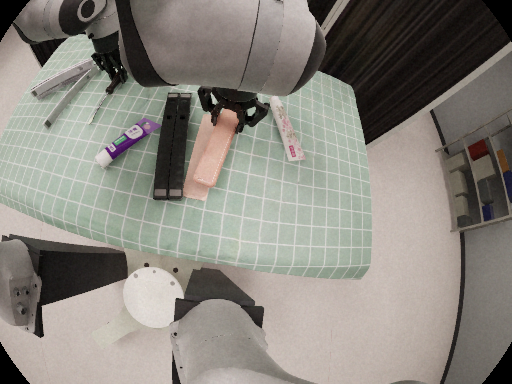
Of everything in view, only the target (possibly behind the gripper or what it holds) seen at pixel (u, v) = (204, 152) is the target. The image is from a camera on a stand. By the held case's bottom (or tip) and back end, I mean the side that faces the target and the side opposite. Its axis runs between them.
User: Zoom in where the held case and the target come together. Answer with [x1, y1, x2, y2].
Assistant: [130, 90, 290, 250]
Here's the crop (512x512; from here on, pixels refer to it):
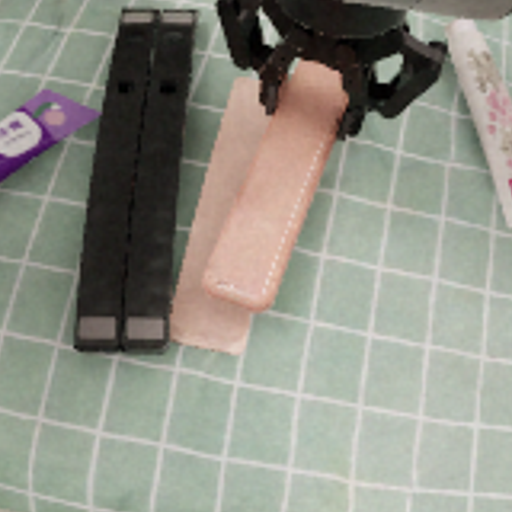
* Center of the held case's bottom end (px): (286, 173)
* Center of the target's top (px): (236, 201)
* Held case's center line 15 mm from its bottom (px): (288, 162)
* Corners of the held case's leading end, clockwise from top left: (304, 57), (362, 77), (267, 319), (198, 295)
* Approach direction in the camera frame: [-0.27, 0.28, 0.92]
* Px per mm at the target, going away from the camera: 1.3

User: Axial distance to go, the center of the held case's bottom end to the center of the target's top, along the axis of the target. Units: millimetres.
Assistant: Can't tell exactly at this size: roughly 3 to 49 mm. A closer look would settle it.
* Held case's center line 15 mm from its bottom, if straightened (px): (288, 162)
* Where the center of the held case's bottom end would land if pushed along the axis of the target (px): (283, 185)

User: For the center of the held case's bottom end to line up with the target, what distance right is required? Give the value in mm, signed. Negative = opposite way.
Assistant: -30

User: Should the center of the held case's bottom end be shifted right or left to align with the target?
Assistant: Left

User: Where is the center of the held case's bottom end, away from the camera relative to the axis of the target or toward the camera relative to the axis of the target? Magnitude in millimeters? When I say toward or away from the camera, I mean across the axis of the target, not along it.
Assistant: Can't tell exactly from this view: somewhere between 14 mm away and 24 mm away. A closer look or another angle would help.

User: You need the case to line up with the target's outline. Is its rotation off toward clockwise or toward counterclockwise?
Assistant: It's off toward clockwise.
